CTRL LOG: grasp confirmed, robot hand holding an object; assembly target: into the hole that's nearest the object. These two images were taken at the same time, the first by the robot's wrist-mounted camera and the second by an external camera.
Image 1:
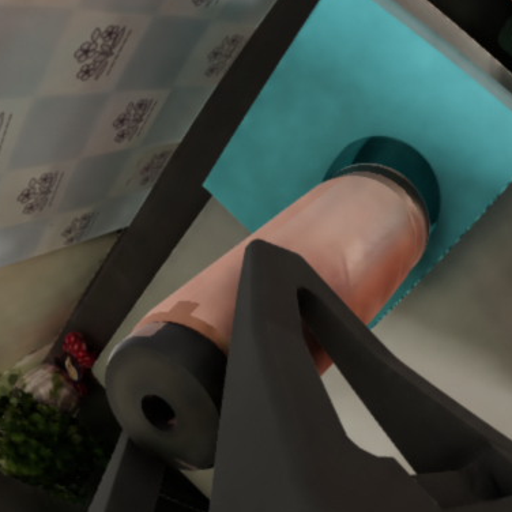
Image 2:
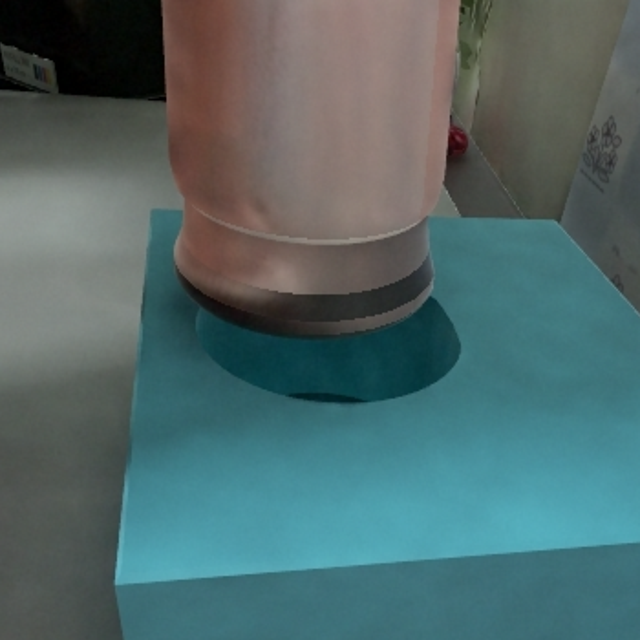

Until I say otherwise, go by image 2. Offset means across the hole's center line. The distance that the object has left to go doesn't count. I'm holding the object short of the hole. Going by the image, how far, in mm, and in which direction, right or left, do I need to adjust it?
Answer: 5.0 mm, right
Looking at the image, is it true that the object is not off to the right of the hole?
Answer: Yes
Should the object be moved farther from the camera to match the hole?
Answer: No
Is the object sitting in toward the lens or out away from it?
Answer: out
